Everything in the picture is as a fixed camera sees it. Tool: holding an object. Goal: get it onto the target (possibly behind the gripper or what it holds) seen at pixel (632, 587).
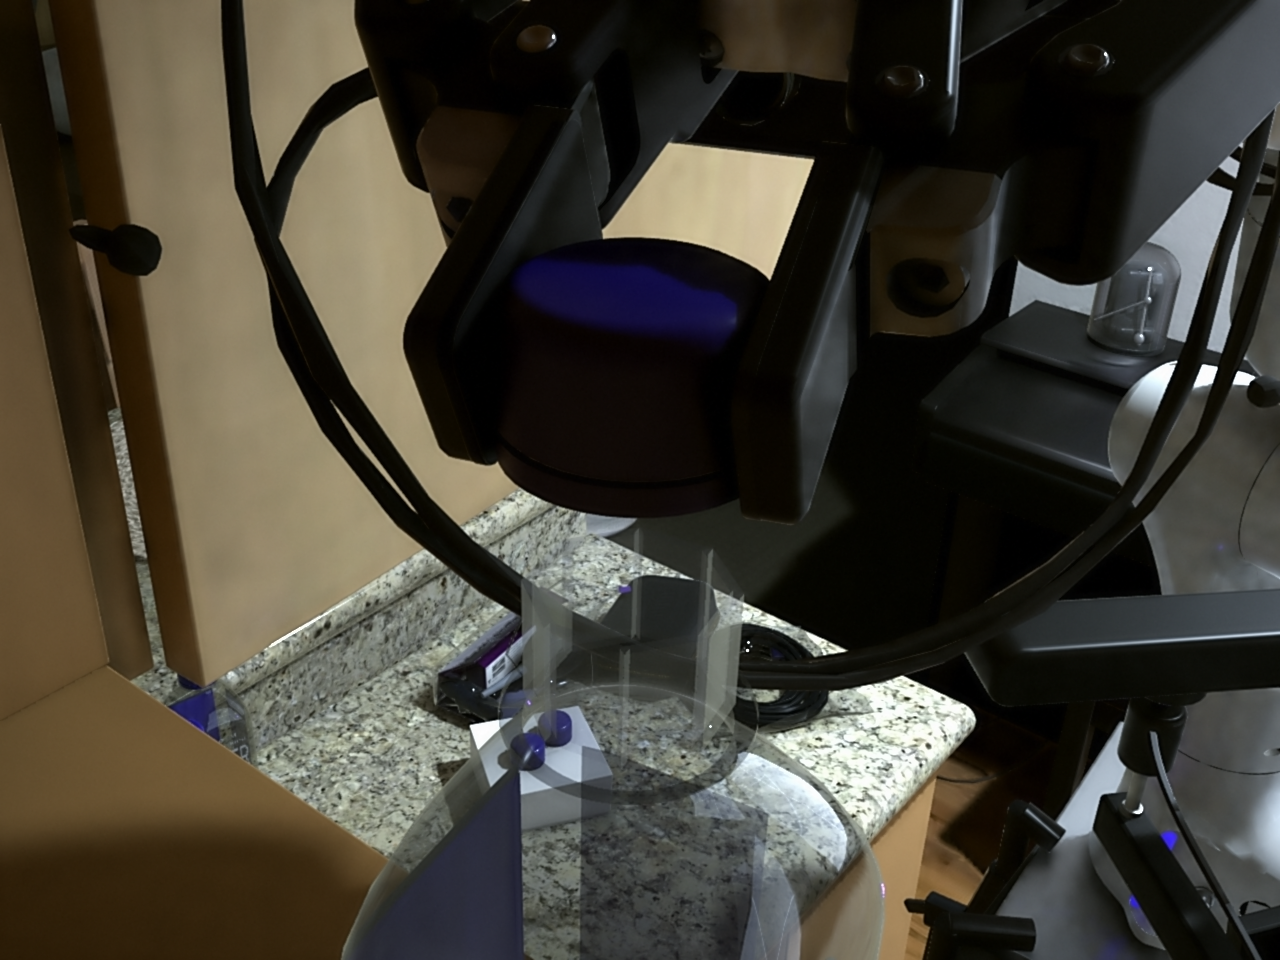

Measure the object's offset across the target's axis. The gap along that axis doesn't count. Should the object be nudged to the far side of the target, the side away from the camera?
No
